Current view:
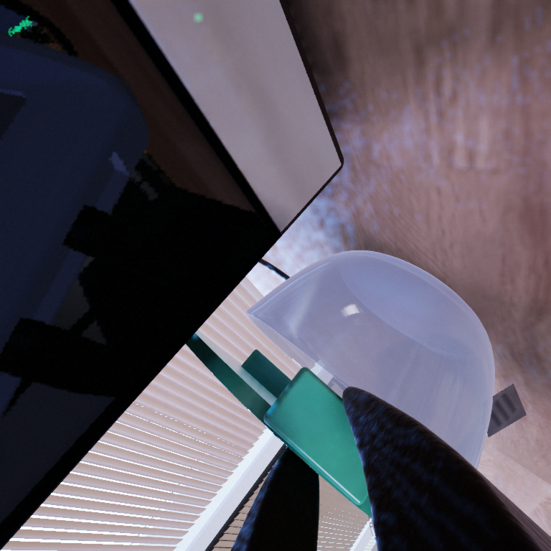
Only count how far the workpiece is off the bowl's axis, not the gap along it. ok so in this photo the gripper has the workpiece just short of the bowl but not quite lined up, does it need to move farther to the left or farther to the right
farther to the right
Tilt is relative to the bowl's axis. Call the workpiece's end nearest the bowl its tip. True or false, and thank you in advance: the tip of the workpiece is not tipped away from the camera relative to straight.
False
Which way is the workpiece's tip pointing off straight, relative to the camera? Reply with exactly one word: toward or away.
away
